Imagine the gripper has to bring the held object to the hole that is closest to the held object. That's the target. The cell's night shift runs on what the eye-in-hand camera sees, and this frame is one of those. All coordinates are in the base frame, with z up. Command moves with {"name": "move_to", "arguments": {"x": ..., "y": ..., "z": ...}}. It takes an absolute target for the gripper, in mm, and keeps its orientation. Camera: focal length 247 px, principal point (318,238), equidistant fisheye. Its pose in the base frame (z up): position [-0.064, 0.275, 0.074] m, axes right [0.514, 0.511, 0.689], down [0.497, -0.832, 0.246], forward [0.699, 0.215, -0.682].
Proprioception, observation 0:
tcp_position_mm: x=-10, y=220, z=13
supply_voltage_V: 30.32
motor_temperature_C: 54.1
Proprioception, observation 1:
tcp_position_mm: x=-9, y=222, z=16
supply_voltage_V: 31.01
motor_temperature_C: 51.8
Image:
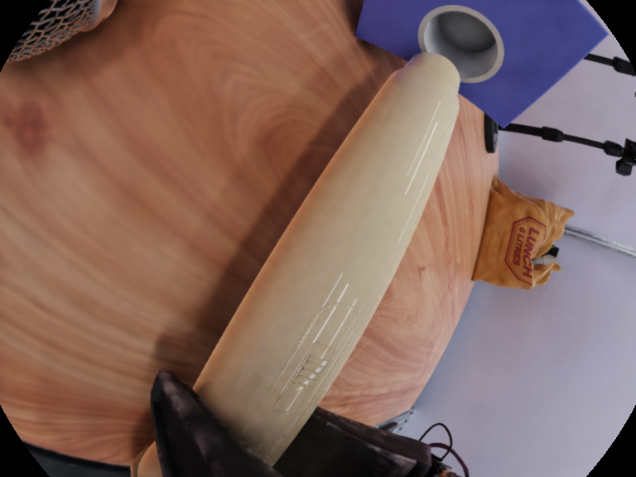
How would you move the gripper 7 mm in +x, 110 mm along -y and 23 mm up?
{"name": "move_to", "arguments": {"x": -2, "y": 112, "z": 39}}
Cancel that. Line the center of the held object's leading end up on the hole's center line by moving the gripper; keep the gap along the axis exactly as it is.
{"name": "move_to", "arguments": {"x": -21, "y": 222, "z": 31}}
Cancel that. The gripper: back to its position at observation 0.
{"name": "move_to", "arguments": {"x": -10, "y": 220, "z": 13}}
